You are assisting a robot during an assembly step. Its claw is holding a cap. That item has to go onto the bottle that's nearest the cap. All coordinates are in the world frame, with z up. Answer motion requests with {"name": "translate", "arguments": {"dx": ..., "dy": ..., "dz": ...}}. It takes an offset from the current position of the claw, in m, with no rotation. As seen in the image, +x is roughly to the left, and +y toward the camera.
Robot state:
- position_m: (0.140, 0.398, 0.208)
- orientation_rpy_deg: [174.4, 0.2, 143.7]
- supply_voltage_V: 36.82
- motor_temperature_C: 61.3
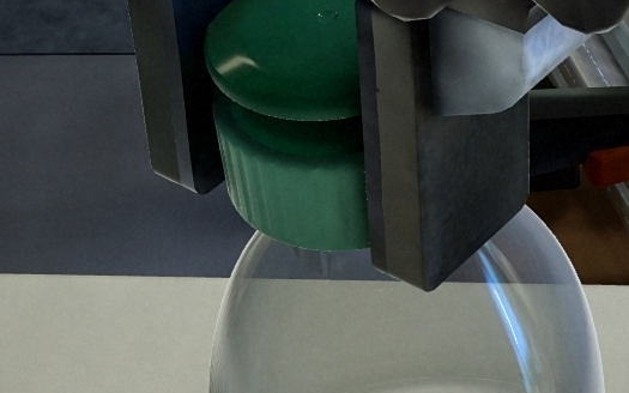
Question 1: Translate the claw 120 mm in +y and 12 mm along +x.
{"name": "translate", "arguments": {"dx": 0.012, "dy": 0.120, "dz": 0.000}}
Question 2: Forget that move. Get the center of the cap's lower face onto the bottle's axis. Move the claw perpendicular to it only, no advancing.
{"name": "translate", "arguments": {"dx": -0.002, "dy": -0.006, "dz": 0.000}}
